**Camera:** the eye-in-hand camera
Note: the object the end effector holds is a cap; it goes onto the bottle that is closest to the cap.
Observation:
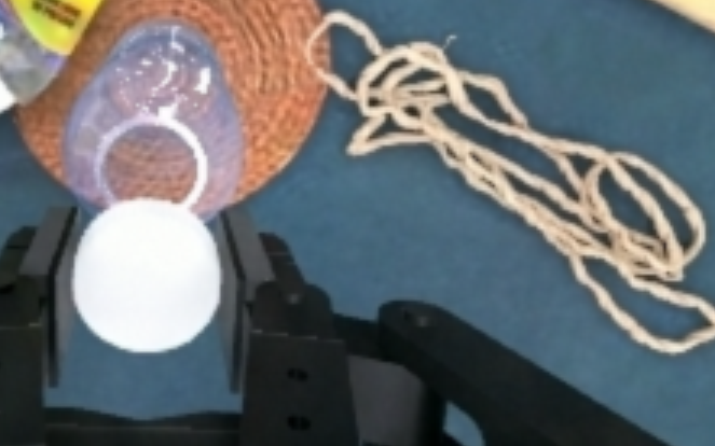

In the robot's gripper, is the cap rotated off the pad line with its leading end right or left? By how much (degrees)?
0°

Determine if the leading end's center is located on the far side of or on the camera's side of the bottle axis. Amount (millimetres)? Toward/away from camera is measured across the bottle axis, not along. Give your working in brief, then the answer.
Leading end at (147, 265), bottle at (150, 170)
Gap along the axis ≈ 38.3 mm
Pushed straight on, it lands at (153, 205)
Its miss has a component of 34.3 px away from the camera
Scale that way ≈ 3.5 px/mm
Offset = 34.3 / 3.5 = 9.8 mm
=> far side, 9.8 mm

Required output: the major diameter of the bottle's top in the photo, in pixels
115 px

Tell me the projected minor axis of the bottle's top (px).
108 px

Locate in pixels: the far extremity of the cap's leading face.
(140, 329)

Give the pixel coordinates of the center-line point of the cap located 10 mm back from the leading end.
(146, 286)

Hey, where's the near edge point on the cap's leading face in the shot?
(154, 197)

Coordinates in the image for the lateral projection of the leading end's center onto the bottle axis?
(143, 223)
